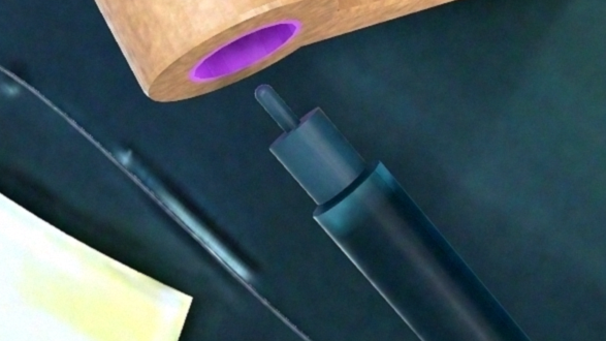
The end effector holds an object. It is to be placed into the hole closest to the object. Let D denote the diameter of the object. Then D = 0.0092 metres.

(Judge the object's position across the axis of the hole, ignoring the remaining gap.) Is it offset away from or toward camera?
Toward
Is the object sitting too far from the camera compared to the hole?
No
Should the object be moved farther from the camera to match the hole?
Yes
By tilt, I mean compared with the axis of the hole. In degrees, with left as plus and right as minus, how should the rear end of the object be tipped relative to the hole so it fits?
+13°
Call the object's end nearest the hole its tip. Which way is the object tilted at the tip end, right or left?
Left
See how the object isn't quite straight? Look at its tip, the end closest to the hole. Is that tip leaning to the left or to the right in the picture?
Left
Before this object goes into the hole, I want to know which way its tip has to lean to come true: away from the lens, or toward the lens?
Away from the lens
